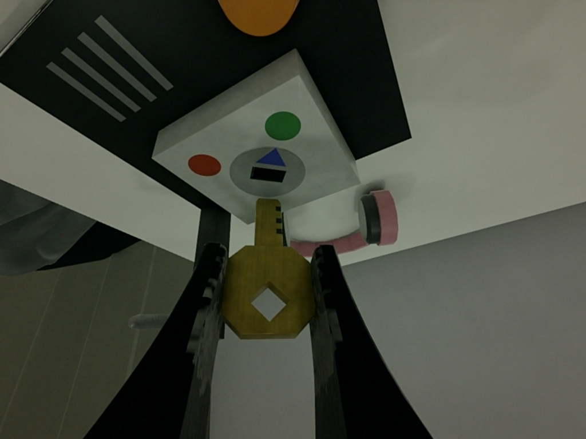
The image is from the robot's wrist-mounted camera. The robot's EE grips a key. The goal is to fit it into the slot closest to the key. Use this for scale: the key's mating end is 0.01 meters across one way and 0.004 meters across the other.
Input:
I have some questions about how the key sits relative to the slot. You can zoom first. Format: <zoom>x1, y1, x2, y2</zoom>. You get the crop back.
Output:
<zoom>160, 140, 330, 310</zoom>
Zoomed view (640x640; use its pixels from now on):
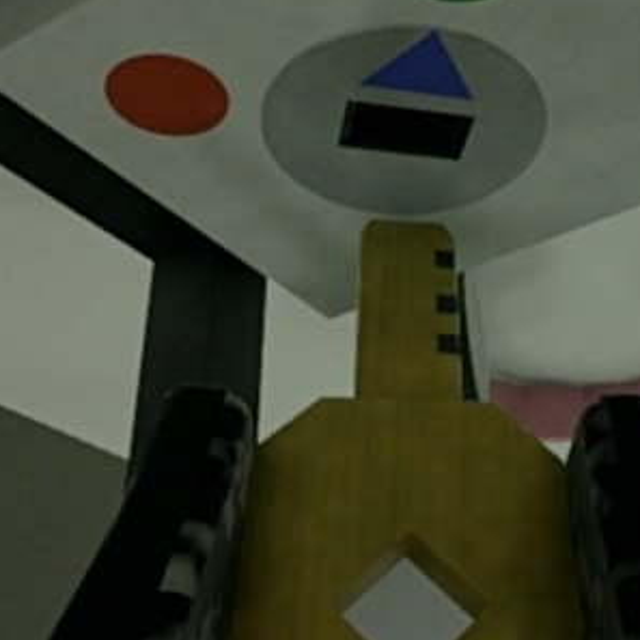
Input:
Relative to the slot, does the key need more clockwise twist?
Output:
Yes.
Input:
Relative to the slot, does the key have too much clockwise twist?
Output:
No.
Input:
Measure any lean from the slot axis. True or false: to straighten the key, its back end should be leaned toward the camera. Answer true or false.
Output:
false
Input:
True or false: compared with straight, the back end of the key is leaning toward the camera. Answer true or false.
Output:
true
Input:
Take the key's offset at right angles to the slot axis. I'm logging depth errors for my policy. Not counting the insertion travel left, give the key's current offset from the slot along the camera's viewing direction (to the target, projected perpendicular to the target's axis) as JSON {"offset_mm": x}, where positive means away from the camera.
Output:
{"offset_mm": 7.9}
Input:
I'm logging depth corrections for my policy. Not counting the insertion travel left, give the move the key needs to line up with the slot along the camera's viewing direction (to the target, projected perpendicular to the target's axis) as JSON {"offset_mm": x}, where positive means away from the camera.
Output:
{"offset_mm": -7.9}
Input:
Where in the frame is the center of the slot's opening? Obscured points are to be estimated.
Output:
(405, 131)
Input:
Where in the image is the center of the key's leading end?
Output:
(405, 226)
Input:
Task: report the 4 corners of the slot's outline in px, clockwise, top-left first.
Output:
(352, 104), (468, 119), (454, 156), (344, 143)
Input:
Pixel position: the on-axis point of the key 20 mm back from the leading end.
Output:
(406, 377)
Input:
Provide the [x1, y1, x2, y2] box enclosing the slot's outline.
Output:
[344, 104, 468, 156]
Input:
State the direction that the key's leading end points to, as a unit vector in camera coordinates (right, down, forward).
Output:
[-0.06, -0.77, 0.63]
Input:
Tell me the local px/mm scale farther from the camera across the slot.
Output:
6.3
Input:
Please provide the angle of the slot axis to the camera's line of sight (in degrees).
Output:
49
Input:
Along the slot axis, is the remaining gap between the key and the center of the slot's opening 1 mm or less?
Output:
no
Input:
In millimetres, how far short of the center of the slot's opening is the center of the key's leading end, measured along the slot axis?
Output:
6.5 mm
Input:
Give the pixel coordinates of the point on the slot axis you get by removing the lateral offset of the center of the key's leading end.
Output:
(406, 180)
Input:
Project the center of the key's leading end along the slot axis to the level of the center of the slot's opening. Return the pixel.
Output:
(404, 178)
